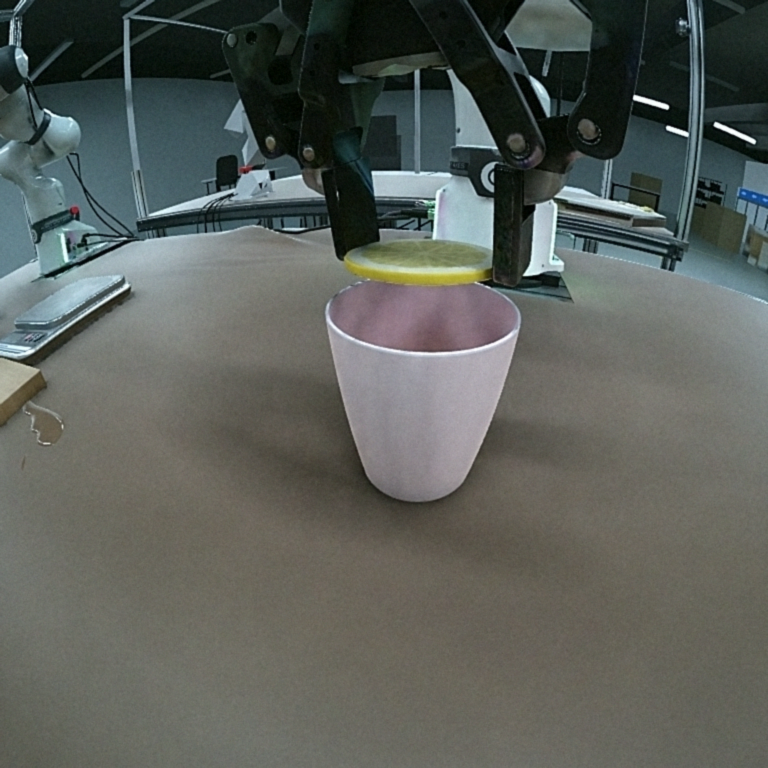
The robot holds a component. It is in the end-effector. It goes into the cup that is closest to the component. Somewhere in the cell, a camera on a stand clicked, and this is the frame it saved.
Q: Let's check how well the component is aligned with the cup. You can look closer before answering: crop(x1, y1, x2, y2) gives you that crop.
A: crop(260, 150, 610, 500)
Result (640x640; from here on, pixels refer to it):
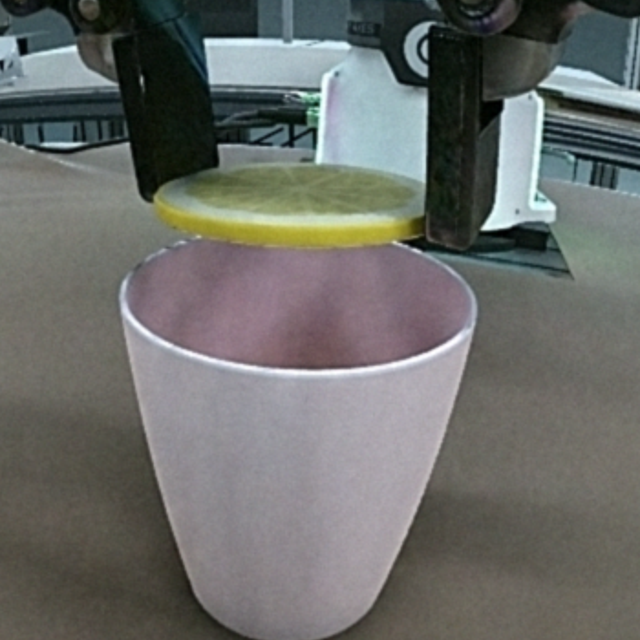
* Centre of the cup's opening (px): (299, 282)
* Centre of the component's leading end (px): (300, 205)
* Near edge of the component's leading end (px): (298, 249)
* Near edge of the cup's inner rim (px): (296, 370)
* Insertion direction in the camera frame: [0.02, 0.81, 0.58]
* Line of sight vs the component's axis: 75.9 deg
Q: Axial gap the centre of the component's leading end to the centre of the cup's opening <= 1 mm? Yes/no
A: No
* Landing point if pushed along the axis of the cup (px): (298, 281)
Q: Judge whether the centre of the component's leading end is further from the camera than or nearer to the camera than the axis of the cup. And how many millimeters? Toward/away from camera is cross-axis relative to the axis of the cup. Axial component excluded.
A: 0.7 mm further
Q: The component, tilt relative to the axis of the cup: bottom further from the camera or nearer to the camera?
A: Nearer
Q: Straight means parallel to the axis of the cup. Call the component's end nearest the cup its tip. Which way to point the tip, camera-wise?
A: Away from the camera.
